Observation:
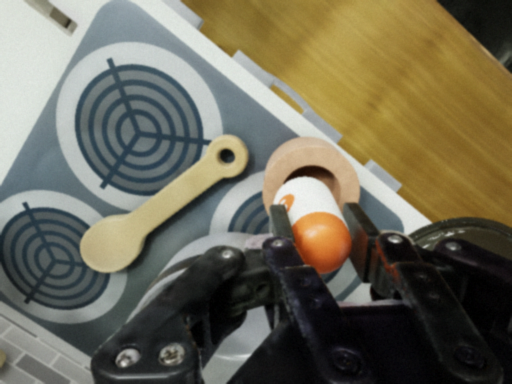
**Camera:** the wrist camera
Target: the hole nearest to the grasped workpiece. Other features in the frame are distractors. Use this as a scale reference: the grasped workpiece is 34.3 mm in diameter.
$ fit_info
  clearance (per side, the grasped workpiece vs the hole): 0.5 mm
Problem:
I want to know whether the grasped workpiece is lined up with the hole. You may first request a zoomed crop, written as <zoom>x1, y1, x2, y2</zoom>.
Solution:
<zoom>220, 130, 390, 300</zoom>
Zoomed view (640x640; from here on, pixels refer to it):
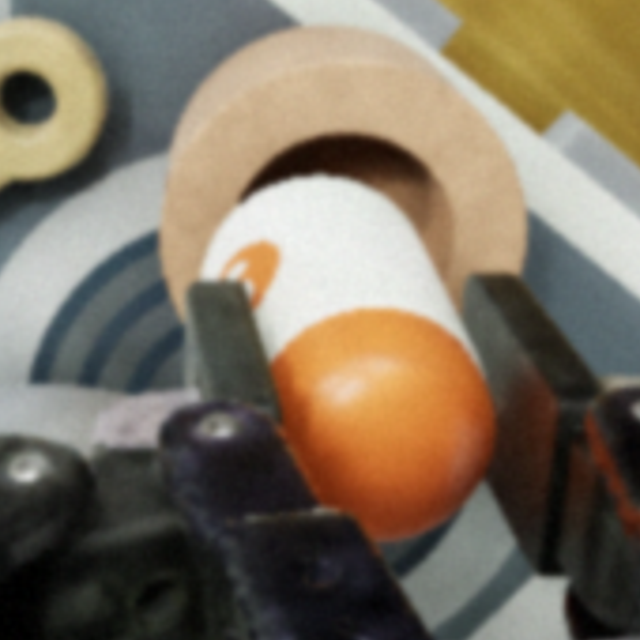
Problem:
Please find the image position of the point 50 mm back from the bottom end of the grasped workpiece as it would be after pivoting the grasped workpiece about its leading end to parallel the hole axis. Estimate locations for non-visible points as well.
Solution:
(341, 418)
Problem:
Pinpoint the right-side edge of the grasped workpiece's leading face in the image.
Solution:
(418, 248)
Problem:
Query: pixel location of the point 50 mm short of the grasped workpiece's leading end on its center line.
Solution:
(376, 432)
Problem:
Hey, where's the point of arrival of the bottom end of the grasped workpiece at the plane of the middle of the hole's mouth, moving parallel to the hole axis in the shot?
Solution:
(307, 263)
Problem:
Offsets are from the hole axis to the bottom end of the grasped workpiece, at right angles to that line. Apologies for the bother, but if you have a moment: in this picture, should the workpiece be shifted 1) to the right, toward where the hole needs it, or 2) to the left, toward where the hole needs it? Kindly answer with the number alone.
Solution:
1
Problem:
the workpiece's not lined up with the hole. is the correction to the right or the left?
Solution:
to the right
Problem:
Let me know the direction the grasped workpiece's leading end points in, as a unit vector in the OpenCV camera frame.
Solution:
[-0.03, -0.33, 0.94]
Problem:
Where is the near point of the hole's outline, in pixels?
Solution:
(315, 136)
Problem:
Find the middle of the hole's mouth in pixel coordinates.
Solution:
(342, 241)
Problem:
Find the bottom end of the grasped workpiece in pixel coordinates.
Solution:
(311, 278)
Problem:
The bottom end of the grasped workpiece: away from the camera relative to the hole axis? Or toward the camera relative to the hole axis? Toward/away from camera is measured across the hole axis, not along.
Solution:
Away
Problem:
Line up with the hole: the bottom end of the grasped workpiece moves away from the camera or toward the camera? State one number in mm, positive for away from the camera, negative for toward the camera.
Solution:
-2
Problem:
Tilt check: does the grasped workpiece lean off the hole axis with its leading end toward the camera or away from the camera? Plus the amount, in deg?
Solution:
Toward, 3 deg
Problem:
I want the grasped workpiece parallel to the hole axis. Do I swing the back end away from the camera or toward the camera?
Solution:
Toward
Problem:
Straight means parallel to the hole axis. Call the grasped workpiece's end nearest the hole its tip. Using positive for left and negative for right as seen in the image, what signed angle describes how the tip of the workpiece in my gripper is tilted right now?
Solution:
4°
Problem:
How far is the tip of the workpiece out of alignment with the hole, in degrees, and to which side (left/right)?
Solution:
4 degrees, left
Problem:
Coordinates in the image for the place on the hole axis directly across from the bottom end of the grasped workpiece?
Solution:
(346, 256)
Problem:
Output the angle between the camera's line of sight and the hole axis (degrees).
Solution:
18 deg
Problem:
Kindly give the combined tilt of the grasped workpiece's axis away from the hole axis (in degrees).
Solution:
5 deg
